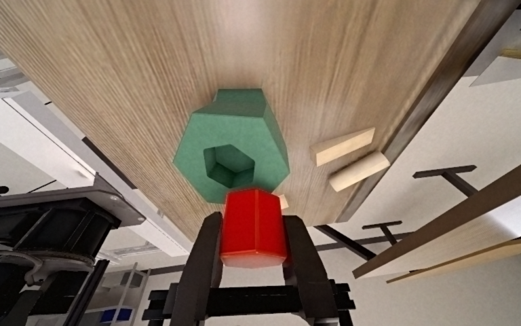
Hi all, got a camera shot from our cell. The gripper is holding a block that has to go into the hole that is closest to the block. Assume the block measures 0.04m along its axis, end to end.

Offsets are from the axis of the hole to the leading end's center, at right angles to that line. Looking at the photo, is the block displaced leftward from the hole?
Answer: No

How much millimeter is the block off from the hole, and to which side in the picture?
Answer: 25.4 mm to the right

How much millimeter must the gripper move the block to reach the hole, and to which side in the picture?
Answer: 25.4 mm to the left

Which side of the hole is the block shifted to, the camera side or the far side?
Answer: The far side, 15.1 mm.

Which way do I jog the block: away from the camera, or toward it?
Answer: toward

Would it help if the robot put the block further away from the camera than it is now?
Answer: No

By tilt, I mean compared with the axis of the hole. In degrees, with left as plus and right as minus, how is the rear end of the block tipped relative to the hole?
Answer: -11°

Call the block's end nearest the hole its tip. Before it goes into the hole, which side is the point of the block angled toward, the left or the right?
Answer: It's angled toward the left.

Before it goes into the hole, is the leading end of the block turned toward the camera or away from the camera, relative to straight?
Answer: toward
